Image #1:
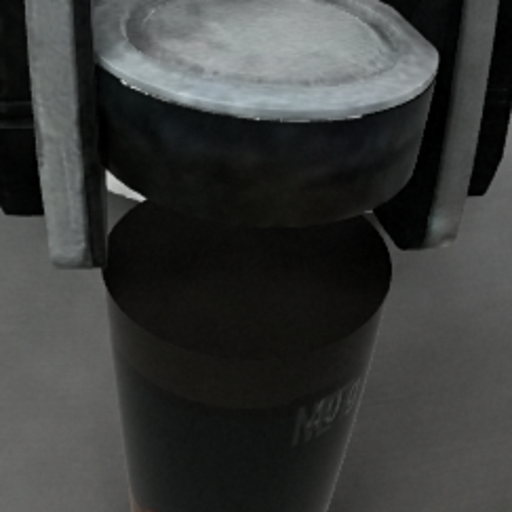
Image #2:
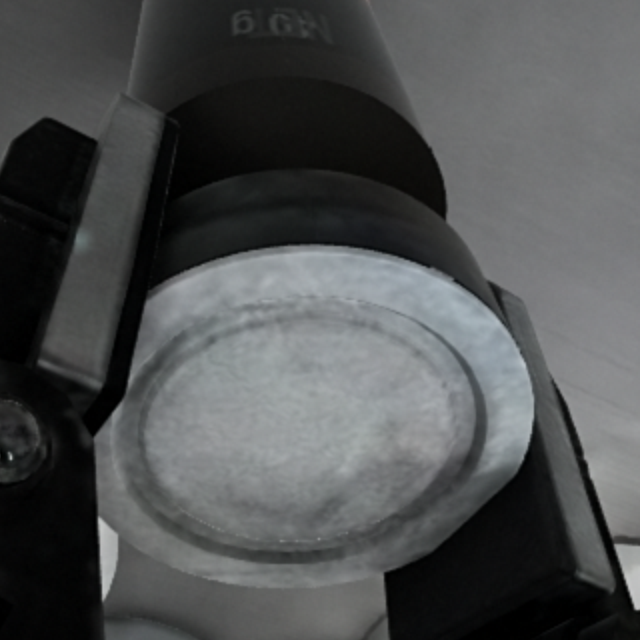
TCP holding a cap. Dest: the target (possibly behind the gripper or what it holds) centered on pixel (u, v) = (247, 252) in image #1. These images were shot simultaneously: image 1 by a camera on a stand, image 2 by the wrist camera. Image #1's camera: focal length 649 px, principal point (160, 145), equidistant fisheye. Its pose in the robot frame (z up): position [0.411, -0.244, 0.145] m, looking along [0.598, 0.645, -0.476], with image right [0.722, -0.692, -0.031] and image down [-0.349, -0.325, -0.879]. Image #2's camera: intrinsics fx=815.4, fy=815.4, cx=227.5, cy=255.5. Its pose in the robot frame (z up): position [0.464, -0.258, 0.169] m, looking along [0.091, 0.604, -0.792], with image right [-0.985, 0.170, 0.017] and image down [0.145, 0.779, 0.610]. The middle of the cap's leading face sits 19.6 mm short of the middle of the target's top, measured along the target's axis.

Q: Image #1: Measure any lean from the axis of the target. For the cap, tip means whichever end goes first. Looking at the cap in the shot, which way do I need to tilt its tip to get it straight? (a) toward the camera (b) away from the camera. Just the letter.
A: a
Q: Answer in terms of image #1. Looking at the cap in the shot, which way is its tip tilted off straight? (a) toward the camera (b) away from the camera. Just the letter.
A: b
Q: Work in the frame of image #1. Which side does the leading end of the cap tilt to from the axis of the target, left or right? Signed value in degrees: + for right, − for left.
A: -3
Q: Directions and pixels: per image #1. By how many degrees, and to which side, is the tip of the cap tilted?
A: 3° to the left
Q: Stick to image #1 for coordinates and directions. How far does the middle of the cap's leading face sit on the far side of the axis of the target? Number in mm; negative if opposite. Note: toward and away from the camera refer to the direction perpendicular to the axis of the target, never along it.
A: +0.2
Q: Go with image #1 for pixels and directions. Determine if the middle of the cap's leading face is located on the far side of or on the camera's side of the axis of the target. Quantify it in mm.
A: 0.2 mm to the far side
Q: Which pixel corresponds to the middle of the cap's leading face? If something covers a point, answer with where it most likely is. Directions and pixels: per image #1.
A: (254, 122)
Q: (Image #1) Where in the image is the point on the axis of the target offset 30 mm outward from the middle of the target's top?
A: (256, 43)
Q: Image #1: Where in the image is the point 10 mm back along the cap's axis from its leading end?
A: (261, 47)
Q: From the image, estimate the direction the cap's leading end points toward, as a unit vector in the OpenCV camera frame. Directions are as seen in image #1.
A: [-0.01, 0.85, 0.53]
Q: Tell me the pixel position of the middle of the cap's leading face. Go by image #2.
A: (286, 349)
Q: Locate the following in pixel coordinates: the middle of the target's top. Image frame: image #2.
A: (276, 232)
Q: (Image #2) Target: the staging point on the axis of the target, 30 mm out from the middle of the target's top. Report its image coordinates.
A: (297, 430)
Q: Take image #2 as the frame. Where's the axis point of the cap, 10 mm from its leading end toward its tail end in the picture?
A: (295, 422)
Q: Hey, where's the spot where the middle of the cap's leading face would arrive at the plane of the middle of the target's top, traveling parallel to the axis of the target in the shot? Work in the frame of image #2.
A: (274, 233)
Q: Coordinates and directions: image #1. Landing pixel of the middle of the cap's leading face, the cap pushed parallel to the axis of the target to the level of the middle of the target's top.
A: (248, 250)
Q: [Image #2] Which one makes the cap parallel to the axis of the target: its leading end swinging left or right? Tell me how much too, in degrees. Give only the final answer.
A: 0°
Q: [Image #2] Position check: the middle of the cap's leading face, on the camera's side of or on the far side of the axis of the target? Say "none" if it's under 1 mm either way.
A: none
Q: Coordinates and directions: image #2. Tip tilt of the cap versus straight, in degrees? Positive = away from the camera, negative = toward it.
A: +4°
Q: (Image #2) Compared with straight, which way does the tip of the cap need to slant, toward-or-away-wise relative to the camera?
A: Toward the camera
